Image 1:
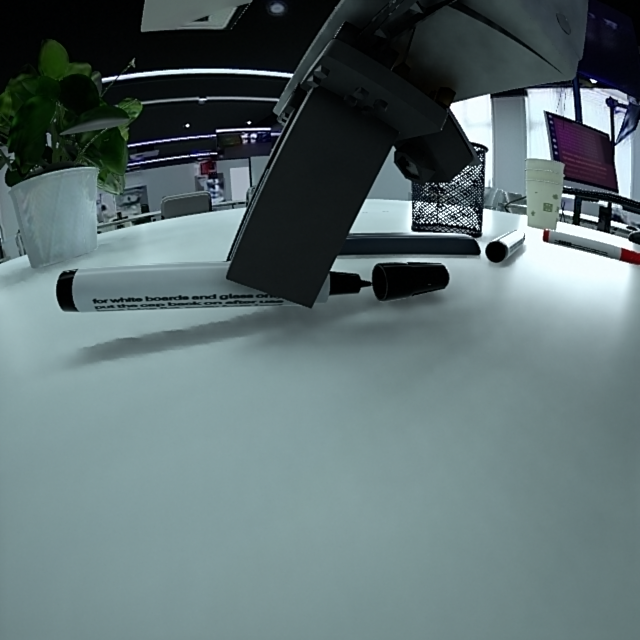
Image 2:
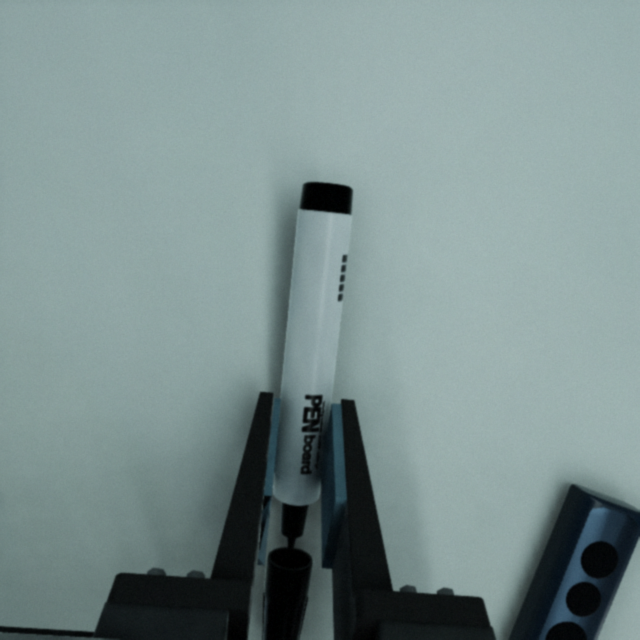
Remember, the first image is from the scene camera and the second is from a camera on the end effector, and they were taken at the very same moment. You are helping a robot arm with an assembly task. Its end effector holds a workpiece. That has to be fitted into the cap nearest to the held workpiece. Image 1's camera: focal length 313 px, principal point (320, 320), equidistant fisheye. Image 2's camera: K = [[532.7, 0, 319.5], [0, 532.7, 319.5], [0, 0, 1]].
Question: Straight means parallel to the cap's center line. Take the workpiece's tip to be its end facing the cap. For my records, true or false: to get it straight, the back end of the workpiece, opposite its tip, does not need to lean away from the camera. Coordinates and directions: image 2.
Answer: False
